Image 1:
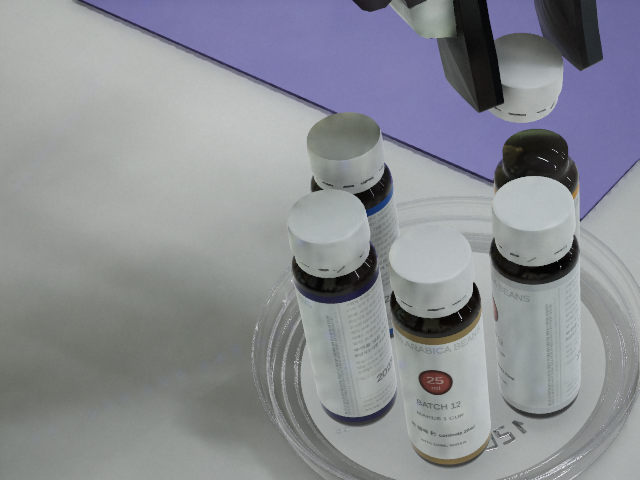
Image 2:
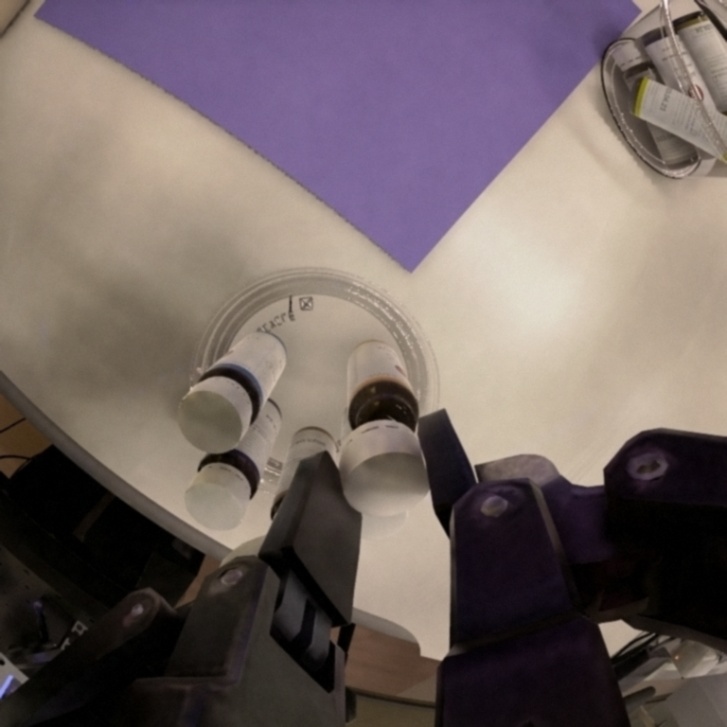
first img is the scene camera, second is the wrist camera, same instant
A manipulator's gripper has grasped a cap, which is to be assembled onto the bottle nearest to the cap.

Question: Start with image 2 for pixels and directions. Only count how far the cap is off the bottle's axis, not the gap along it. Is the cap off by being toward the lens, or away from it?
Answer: Toward the lens, 2.7 mm.

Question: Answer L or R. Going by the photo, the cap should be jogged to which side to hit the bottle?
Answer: R

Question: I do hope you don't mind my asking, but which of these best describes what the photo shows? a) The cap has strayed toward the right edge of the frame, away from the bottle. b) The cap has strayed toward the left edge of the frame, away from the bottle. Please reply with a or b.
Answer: b

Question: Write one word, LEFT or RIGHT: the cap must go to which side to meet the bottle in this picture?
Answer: RIGHT

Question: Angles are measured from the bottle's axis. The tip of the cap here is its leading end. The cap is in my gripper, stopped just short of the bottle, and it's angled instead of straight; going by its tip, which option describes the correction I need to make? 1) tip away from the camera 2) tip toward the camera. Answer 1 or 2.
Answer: 1

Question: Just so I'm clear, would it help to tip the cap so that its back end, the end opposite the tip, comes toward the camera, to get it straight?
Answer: Yes

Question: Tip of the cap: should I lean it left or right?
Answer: Right.

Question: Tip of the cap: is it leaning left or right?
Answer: Left.
